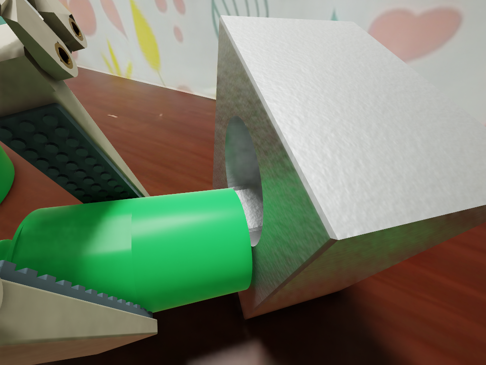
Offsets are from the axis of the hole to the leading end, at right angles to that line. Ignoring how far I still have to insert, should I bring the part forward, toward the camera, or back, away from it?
I should bring it forward.
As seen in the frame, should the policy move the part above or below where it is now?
Above
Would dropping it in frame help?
No
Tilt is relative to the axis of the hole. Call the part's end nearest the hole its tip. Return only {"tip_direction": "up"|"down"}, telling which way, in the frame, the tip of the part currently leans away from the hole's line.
{"tip_direction": "down"}
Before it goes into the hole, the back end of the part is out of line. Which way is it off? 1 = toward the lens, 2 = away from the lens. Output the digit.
1
